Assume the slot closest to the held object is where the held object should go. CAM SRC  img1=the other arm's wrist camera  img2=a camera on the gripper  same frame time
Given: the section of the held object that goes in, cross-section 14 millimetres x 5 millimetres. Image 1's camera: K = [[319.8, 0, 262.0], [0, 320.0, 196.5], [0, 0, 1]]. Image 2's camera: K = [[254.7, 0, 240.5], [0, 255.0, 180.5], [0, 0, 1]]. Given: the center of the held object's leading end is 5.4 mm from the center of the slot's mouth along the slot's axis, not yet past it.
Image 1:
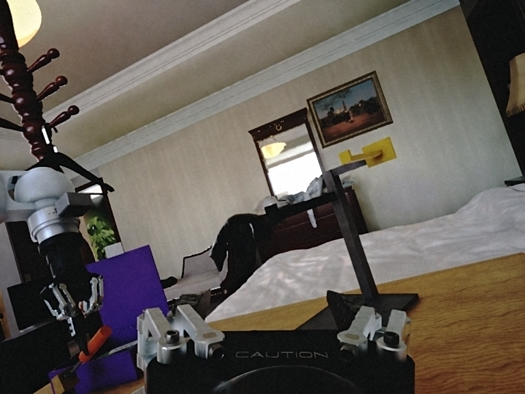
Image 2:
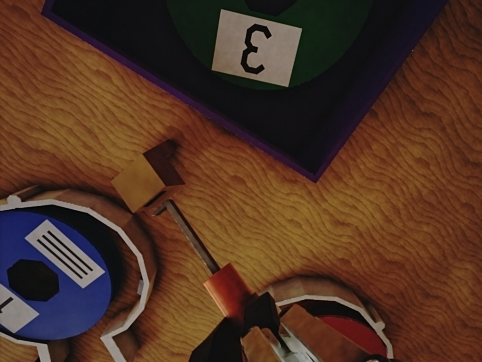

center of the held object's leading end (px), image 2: (161, 206)
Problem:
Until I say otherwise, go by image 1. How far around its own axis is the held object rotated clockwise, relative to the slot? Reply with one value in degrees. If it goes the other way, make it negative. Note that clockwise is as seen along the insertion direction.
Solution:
+3
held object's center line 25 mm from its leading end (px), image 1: (74, 366)
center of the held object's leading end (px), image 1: (68, 374)
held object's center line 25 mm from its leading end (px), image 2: (185, 240)
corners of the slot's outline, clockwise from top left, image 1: (61, 374), (70, 369), (72, 373), (62, 378)
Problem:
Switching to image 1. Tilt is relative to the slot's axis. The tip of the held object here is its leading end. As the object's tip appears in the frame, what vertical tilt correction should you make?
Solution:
Tip tilted up
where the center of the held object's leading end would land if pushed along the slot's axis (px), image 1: (66, 375)
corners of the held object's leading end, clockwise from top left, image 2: (150, 213), (168, 198), (172, 199), (155, 213)
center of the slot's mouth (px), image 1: (66, 373)
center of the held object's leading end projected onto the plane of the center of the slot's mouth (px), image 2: (156, 199)
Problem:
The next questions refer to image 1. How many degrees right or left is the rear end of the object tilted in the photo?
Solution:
5° left.
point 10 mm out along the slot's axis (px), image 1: (69, 371)
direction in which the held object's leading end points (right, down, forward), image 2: [-0.61, -0.76, 0.23]
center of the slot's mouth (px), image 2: (154, 199)
